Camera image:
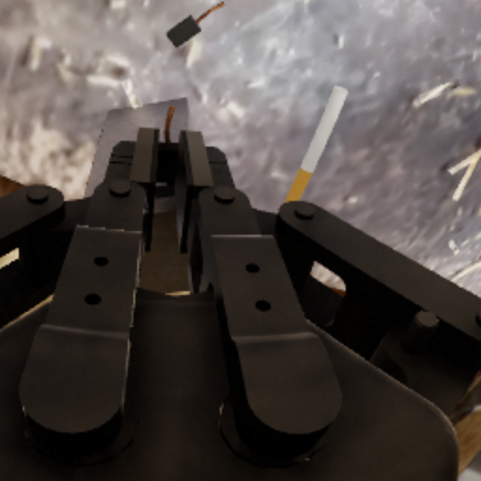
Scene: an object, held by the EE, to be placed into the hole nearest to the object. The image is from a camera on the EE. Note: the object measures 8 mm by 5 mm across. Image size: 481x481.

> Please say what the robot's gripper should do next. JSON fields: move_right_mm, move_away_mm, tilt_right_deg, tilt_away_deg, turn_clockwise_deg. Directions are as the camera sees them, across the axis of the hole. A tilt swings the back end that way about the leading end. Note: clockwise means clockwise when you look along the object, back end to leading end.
{"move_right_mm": -0.4, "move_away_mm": -3.0, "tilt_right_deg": -15, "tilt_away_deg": 5, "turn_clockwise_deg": 0}
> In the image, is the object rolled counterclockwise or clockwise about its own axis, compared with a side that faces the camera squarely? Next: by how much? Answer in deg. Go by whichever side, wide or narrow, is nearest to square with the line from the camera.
Hard to tell from this view: probably between 4° clockwise and 28° counterclockwise. A closer look or another angle would help.
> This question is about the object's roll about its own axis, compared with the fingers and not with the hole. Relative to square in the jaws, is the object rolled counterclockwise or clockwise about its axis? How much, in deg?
Can't tell exactly from this view: probably between 17° clockwise and 15° counterclockwise. A closer look or another angle would help.
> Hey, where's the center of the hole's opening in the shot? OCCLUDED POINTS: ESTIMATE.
[166, 190]
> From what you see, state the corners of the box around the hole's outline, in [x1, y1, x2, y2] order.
[152, 182, 181, 199]
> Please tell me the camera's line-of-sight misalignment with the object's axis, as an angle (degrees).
51°
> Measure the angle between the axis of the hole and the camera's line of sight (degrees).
53°
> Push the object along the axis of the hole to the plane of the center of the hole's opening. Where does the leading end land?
[166, 185]
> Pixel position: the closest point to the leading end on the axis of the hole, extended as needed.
[165, 184]
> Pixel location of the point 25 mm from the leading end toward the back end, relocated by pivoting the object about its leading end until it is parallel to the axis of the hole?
[150, 116]
